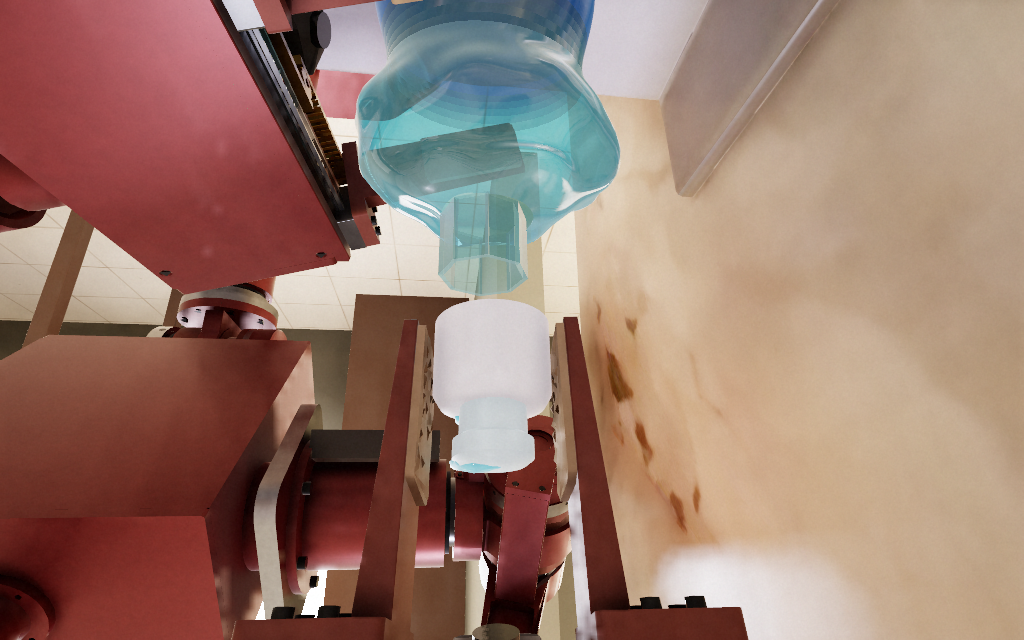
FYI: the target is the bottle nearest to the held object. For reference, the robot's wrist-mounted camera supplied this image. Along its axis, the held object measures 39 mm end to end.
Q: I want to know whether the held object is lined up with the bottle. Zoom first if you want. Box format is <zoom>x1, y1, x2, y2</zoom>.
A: <zoom>300, 170, 660, 530</zoom>
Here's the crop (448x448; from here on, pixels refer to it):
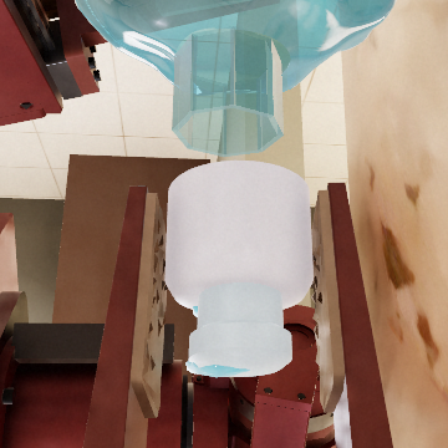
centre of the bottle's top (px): (228, 132)
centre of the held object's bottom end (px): (239, 195)
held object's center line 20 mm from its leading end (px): (239, 281)
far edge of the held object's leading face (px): (238, 224)
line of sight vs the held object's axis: 62.9°
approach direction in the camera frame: [-0.02, -0.92, 0.40]
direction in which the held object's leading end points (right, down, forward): [-0.02, -0.88, 0.47]
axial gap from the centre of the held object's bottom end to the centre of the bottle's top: 16 mm
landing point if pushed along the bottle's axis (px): (238, 132)
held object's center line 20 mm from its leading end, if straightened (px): (239, 283)

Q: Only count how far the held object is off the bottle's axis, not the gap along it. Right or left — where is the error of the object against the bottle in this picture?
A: Right

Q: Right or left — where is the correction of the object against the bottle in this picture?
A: Left

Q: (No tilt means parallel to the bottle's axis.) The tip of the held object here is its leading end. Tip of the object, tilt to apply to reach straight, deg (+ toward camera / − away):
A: 4.4°

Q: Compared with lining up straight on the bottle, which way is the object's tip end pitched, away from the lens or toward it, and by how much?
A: Away from the lens, 4.4°
